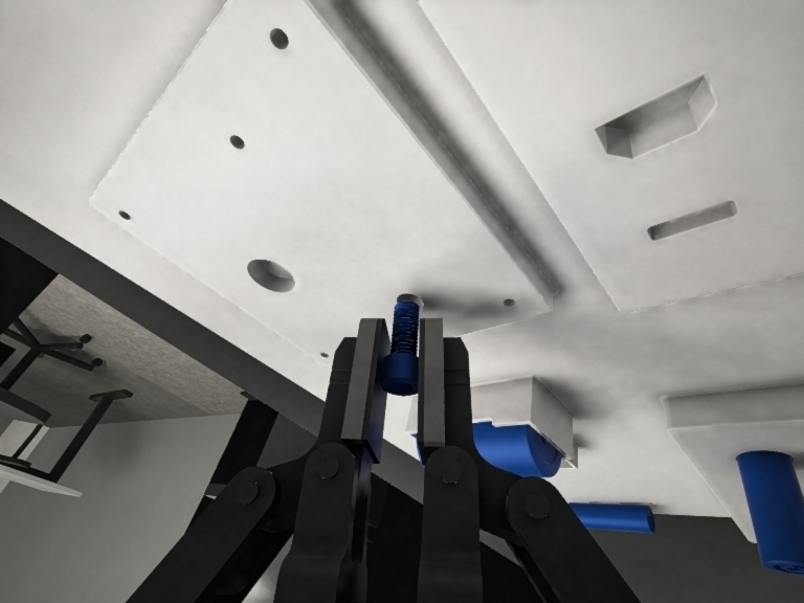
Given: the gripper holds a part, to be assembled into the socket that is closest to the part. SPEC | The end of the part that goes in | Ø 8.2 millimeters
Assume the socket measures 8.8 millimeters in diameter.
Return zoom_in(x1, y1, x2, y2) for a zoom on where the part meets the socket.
zoom_in(330, 260, 480, 410)
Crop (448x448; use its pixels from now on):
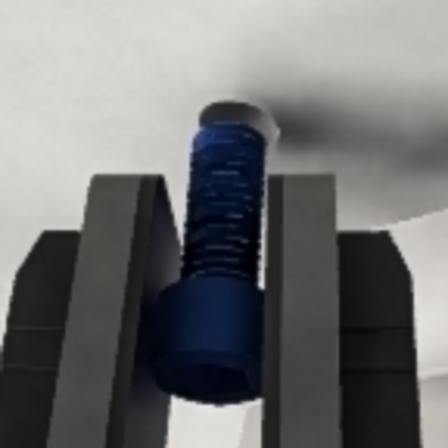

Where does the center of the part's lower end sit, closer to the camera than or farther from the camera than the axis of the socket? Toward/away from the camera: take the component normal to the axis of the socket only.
Closer

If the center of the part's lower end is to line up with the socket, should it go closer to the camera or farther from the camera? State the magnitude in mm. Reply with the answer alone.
Farther, 1.7 mm

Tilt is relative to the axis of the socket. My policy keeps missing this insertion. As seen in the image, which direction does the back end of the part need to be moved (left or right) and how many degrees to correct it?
Left, 9.2 degrees

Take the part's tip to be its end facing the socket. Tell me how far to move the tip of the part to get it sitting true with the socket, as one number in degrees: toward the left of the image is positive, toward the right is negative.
-9.2°

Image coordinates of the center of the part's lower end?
(229, 140)

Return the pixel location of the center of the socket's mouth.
(238, 127)

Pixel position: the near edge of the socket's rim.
(245, 104)

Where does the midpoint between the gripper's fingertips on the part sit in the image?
(218, 278)

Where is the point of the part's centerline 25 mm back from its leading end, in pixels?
(214, 347)

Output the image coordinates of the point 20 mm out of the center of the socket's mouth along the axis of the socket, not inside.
(197, 278)

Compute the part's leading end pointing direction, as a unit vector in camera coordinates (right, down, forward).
[0.07, -0.81, 0.59]

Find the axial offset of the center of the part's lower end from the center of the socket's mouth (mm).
3.3 mm

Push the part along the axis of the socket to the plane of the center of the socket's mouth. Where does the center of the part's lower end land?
(235, 117)

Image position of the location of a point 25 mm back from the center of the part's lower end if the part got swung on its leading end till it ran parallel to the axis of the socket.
(174, 339)

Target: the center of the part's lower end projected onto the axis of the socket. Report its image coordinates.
(232, 150)
